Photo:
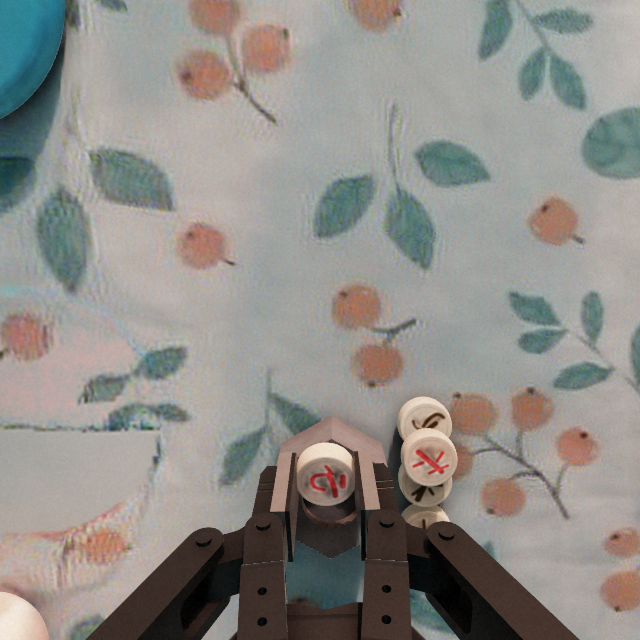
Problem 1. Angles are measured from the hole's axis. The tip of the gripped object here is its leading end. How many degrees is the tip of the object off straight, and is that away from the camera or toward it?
12.2°, toward the camera
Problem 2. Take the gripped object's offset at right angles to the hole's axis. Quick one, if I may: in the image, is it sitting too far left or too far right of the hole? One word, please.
left
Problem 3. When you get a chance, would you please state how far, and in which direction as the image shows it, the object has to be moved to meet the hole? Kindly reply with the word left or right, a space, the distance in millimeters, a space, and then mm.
right 2.6 mm
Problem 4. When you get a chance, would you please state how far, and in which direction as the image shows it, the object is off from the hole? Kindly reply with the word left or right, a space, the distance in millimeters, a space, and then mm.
left 2.6 mm
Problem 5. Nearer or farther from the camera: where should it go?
farther
